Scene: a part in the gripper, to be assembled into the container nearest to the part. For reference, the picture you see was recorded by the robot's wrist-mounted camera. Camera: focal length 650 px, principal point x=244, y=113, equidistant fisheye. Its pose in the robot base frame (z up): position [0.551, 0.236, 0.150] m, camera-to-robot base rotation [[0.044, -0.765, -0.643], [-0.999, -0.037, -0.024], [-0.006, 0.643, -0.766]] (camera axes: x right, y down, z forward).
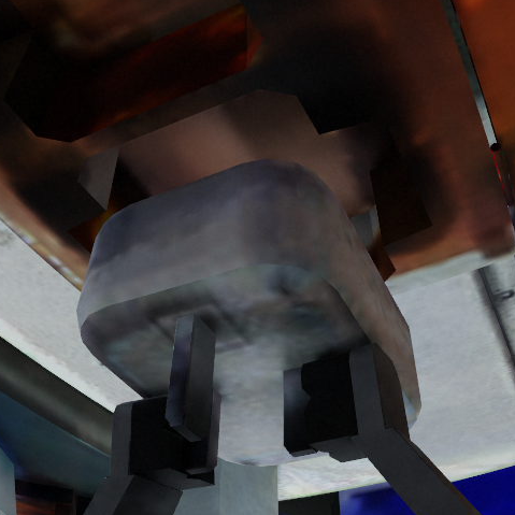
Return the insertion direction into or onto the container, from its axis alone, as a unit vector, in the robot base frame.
[0.00, 0.00, -1.00]
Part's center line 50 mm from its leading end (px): x=262, y=478
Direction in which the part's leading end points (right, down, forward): [0.03, -0.58, 0.81]
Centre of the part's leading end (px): x=265, y=286
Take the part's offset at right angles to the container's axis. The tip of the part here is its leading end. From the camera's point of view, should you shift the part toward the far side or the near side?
The far side
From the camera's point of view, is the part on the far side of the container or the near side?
The near side
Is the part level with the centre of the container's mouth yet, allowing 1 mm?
No
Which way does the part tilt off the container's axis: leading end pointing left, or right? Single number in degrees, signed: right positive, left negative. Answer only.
1
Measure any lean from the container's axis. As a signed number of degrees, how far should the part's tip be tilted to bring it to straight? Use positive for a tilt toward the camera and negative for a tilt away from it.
+5°
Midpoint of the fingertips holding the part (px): x=251, y=381
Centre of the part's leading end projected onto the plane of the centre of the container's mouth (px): x=263, y=217
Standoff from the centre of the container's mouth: 22 mm
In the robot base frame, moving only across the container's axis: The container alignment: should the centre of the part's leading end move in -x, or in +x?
-x
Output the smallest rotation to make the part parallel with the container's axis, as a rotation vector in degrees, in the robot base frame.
[2, -5, 0]
